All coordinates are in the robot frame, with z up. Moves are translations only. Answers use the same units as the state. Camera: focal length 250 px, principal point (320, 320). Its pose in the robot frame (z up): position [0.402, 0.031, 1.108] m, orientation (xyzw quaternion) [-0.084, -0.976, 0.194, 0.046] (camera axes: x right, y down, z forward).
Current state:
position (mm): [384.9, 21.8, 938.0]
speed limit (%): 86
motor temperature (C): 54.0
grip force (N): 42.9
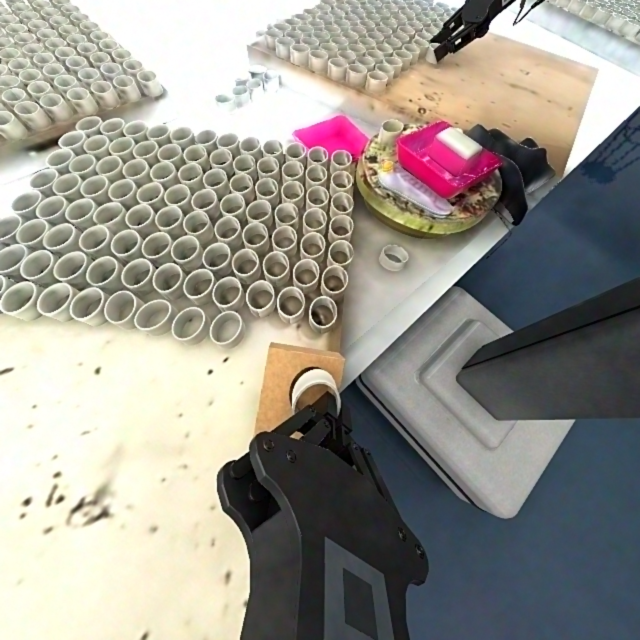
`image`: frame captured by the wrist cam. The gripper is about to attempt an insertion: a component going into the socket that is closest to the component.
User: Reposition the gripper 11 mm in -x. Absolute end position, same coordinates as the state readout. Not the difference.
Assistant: [373.9, 21.8, 938.0]

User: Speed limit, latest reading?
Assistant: 86%
